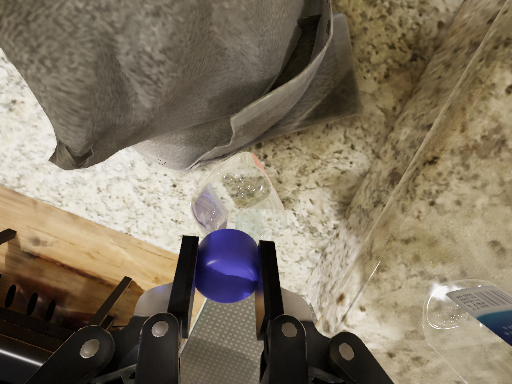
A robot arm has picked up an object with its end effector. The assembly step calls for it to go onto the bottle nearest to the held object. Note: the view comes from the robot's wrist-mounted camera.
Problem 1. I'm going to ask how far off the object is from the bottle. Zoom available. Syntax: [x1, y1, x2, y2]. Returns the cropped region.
[180, 200, 310, 330]
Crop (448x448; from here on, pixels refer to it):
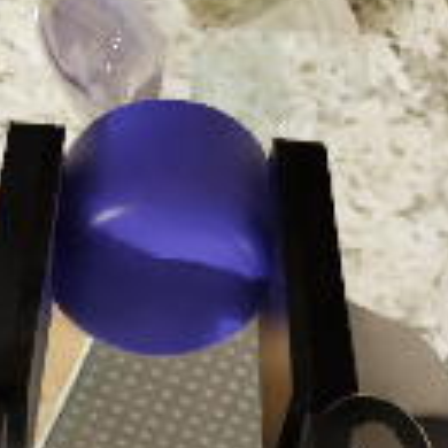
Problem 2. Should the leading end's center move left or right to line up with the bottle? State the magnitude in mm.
Right, 4.3 mm
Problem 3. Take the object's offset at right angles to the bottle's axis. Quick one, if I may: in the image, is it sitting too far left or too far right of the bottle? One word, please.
left
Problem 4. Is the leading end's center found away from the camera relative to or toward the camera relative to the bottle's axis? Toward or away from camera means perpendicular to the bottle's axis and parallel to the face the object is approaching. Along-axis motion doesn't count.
Away
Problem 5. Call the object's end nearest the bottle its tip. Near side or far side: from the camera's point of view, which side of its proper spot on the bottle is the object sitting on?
Far side
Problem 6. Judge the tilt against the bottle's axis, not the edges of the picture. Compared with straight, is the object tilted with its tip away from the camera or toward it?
It's tilted with its tip toward the camera.
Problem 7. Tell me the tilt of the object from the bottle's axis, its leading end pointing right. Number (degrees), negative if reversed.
-1
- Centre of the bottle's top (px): x=198, y=138
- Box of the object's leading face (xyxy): [60, 97, 272, 264]
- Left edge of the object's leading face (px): x=59, y=180
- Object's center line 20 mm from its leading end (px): x=160, y=287
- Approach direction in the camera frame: [-0.05, -0.23, 0.97]
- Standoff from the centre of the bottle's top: 12.4 mm
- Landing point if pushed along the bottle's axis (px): x=171, y=150
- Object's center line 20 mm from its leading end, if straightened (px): x=159, y=257
